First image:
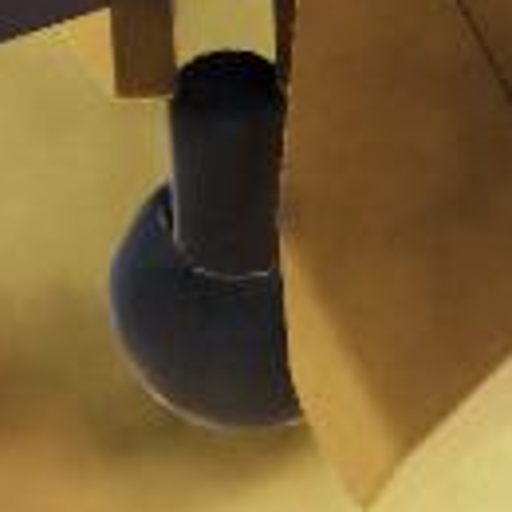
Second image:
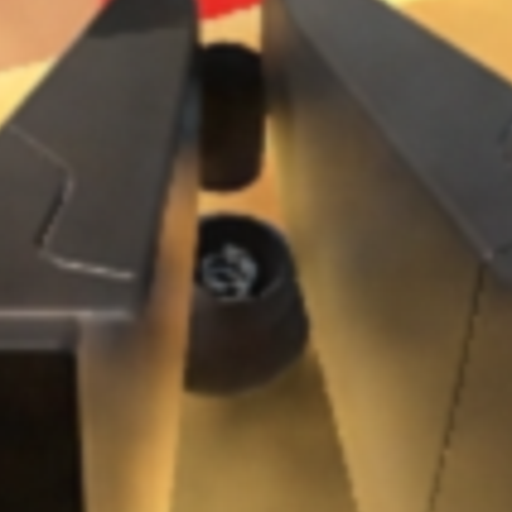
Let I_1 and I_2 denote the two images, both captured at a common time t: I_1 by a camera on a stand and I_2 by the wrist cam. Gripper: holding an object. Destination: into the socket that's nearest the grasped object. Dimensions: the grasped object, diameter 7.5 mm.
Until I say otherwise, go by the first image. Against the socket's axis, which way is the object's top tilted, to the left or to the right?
right

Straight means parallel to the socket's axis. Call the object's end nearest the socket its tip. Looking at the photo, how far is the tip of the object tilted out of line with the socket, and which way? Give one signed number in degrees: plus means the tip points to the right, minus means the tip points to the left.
-5°

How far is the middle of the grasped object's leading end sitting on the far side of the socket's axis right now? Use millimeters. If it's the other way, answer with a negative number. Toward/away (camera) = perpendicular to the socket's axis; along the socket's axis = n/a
-9.0

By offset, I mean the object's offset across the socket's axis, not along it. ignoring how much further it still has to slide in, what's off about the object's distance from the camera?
it's too close
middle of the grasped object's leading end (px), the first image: (236, 245)
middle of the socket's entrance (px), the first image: (230, 200)
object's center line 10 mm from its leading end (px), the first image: (229, 116)
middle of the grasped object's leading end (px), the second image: (221, 167)
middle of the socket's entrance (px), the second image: (232, 257)
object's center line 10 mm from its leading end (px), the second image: (225, 88)
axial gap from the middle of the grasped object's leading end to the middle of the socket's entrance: 2.5 mm
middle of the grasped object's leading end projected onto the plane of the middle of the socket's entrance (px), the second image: (218, 184)
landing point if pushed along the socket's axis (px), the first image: (242, 277)

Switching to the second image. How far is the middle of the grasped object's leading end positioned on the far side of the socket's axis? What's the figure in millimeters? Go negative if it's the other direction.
+8.6
